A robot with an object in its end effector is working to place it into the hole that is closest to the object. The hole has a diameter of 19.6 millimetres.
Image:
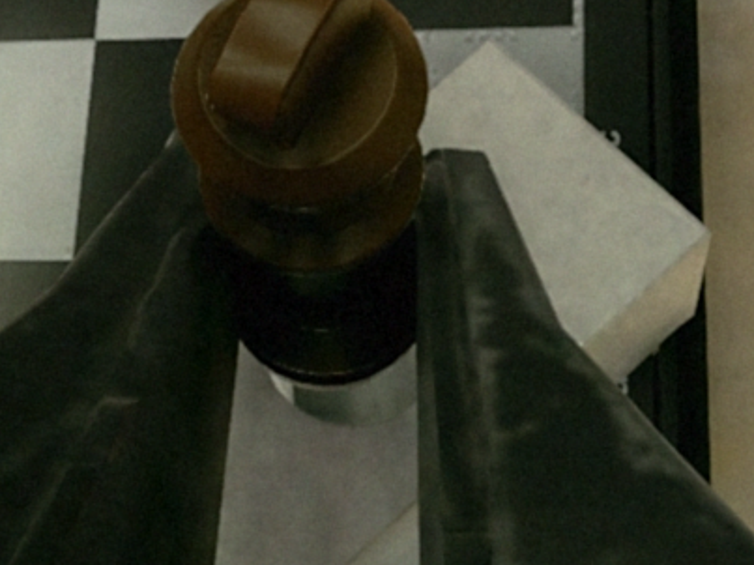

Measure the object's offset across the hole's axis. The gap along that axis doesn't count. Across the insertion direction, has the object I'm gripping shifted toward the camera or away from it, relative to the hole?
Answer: It has shifted toward the camera.
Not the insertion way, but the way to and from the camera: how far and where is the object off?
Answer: 5 mm too close to the camera
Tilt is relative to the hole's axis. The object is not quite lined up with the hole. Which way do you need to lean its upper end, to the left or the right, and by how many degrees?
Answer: To the left, 5°
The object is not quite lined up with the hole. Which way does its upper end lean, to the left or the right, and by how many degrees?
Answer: To the right, 5°
